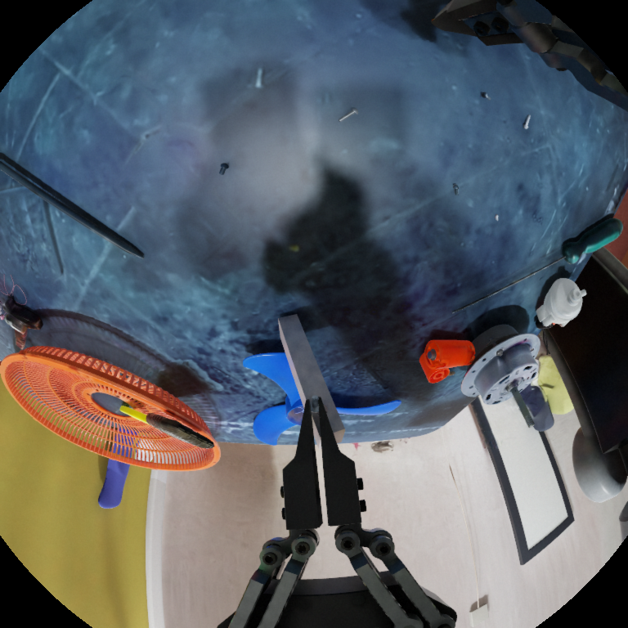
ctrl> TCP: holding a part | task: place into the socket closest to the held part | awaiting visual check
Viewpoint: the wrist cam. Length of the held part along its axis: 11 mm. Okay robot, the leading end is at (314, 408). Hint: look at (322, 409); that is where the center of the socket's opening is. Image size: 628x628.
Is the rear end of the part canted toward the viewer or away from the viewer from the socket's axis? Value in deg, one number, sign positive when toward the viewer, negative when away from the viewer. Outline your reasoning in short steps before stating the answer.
Leading end at (314, 408)
10 mm back along its center line: (315, 398)
If it were straight, that would be at (315, 399)
The difference has a component of 0.6 px away from the viewer
At about 1.88 px/mm, that's 0.6 / 1.88 = 0.3 mm
Its rear end leans asin(0.3 / 10) = 2° that way, so its leading end points toward the viewer
Final answer: -2
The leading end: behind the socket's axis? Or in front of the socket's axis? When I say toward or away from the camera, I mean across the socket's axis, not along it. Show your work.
Leading end at (314, 408), socket at (322, 409)
Gap along the axis ≈ 21.9 mm
Pushed straight in, it lands at (314, 424)
Its miss has a component of 15.6 px toward the viewer
Scale that way ≈ 1.56 px/mm
Offset = 15.6 / 1.56 = 10.0 mm
Final answer: In front
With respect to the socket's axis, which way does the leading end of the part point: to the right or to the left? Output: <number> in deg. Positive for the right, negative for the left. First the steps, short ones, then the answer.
Leading end at (314, 408)
10 mm back along its center line: (315, 398)
If it were straight, that would be at (315, 399)
The difference has a component of 0.1 px to the right
At about 2.16 px/mm, that's 0.1 / 2.16 = 0.0 mm
Its rear end leans asin(0.0 / 10) = 0° that way
Final answer: 0
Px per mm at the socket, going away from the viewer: 1.5
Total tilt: 2°
